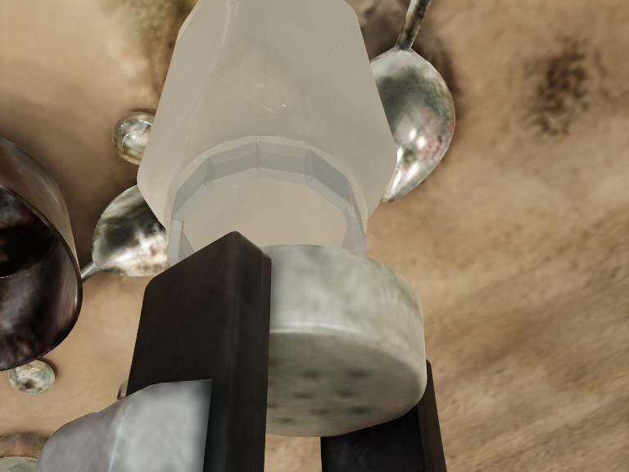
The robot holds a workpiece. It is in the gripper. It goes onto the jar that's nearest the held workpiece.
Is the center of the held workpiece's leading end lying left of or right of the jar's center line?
Right
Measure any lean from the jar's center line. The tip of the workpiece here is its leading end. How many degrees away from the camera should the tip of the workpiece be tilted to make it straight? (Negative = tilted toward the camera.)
15°
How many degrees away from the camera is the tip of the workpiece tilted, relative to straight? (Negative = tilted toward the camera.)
-15°
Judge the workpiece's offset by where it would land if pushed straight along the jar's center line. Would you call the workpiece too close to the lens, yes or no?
No
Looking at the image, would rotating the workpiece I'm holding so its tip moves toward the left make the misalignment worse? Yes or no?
No
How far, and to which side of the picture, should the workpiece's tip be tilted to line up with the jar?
5° to the left
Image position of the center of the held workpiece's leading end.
(304, 309)
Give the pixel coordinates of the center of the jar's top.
(267, 252)
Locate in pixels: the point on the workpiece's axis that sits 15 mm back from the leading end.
(299, 388)
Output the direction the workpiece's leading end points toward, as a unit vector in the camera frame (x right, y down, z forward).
[0.04, -0.79, 0.61]
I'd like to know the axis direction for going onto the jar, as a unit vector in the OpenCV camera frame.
[-0.05, -0.61, 0.79]
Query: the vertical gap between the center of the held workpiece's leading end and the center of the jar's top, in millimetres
8 mm
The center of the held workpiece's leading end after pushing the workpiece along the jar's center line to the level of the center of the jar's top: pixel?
(302, 280)
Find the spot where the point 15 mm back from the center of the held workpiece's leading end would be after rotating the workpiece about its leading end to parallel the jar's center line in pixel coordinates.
(307, 375)
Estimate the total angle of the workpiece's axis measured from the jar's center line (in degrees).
16 deg
